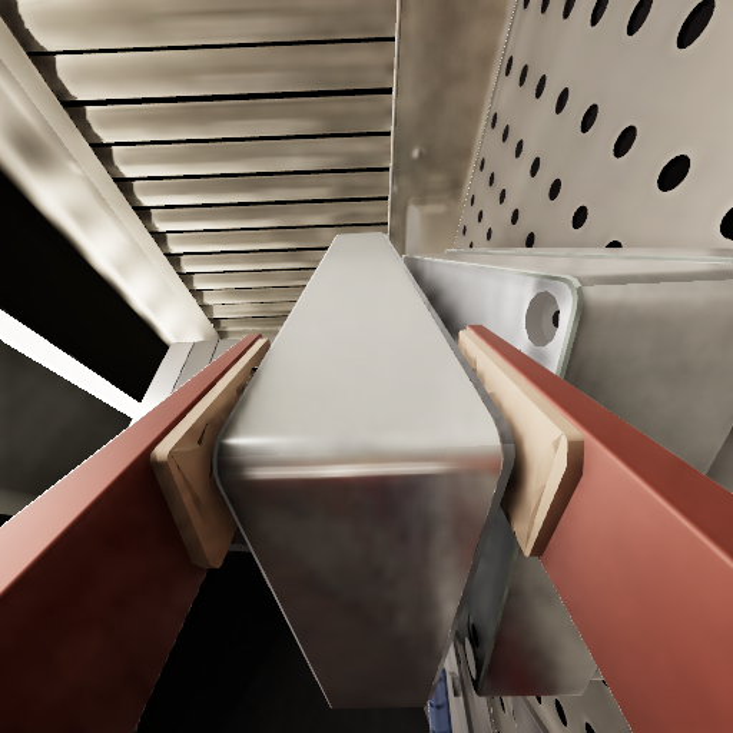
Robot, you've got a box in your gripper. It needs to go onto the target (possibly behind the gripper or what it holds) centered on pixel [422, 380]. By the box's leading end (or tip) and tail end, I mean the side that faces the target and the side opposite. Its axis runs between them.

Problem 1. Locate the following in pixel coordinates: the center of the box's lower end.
(399, 385)

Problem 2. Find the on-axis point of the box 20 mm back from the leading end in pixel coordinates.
(369, 386)

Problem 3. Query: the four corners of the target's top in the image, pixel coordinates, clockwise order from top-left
(401, 254), (585, 276), (476, 703), (399, 395)

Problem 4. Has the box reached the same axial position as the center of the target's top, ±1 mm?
no

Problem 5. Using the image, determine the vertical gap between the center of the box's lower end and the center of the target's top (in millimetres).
17

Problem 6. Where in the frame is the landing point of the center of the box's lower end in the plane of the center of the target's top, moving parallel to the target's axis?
(425, 384)

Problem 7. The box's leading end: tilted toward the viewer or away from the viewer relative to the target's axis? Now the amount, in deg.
0 deg

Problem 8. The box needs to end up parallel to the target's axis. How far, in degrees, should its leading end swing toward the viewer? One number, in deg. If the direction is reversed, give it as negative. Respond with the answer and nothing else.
0

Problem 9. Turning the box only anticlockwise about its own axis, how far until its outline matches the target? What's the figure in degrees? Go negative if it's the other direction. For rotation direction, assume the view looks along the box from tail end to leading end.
9

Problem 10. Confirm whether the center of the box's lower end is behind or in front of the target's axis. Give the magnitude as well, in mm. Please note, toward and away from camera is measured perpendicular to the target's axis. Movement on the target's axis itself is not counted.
Hard to tell from this view: probably between 15 mm in front and 7 mm behind. I'd look again from closer, or from another side.

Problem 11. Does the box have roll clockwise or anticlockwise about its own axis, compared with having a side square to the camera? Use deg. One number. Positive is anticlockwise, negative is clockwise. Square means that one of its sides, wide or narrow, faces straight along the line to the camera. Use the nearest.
-36
